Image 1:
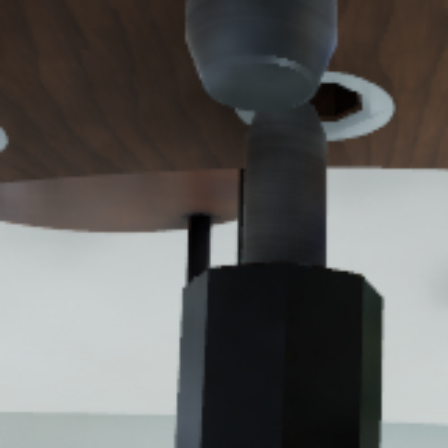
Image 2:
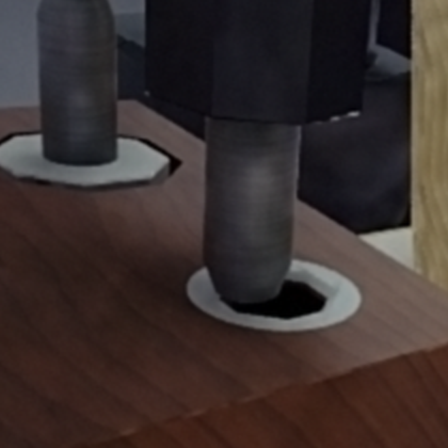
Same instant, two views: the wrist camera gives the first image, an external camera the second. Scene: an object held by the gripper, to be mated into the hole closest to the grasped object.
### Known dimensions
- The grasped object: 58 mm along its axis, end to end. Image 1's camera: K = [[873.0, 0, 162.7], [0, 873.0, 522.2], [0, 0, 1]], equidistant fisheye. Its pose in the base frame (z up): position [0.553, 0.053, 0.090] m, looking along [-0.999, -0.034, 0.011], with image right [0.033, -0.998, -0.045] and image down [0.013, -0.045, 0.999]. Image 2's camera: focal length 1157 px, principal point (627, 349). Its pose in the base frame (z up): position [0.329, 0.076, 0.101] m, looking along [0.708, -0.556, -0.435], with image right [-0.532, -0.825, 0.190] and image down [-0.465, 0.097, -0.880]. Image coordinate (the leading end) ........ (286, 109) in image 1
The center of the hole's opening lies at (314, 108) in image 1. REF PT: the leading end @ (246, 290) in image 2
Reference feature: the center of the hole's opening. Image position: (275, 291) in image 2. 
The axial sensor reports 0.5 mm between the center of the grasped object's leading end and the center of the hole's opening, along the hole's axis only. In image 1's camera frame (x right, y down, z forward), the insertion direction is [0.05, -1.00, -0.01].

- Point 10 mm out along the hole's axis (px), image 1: (314, 179)
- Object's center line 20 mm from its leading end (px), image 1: (284, 257)
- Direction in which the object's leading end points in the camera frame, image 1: [0.05, -1.00, 0.00]
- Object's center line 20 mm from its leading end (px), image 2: (253, 127)
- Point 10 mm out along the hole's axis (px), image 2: (280, 214)
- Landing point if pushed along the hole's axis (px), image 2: (246, 294)
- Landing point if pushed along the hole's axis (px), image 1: (286, 105)
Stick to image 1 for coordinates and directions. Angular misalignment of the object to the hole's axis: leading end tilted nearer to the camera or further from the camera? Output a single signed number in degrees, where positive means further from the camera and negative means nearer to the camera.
0.6
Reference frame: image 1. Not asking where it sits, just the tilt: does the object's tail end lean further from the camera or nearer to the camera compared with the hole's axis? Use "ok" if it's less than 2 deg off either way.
ok
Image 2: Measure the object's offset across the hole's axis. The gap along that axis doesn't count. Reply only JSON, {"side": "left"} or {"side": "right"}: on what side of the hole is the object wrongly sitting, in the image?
{"side": "left"}
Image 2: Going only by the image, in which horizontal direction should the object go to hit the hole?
Rightward
